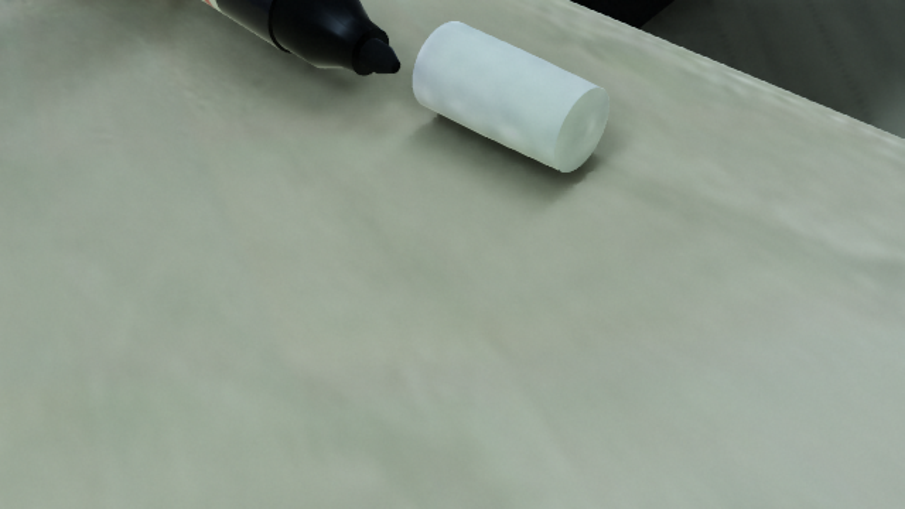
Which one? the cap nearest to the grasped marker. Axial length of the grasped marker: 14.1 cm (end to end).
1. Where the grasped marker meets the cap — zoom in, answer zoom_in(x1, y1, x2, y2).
zoom_in(230, 0, 510, 280)
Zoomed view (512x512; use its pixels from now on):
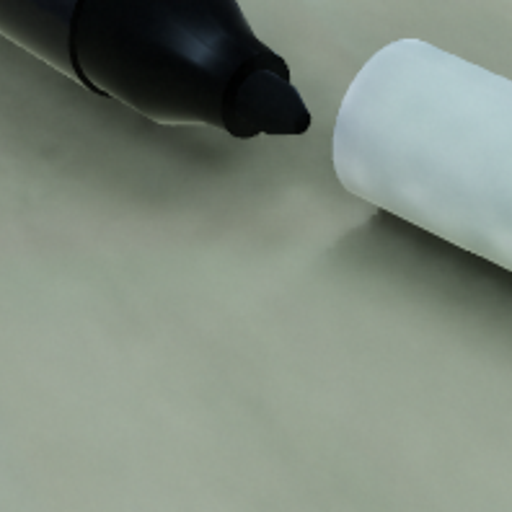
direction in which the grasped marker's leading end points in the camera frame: [0.70, 0.50, -0.50]
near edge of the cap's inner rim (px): (345, 97)
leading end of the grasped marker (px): (305, 125)
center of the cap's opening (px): (389, 118)
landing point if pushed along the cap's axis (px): (329, 136)
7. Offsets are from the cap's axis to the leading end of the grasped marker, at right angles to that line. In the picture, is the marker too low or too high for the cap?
It's too low in the picture.
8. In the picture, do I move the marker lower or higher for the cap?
Move it higher in the picture.
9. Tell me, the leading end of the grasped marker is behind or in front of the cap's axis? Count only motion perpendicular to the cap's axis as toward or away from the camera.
in front
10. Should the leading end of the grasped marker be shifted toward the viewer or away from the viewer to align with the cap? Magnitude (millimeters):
away, 6.8 mm
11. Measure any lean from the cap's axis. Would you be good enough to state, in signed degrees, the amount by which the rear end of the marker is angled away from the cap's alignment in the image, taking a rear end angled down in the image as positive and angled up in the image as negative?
-4°
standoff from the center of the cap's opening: 2.8 mm
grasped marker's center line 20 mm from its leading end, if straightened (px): (147, 47)
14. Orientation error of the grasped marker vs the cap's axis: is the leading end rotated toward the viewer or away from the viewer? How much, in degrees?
toward, 1°
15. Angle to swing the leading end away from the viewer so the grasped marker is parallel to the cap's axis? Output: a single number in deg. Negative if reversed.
1
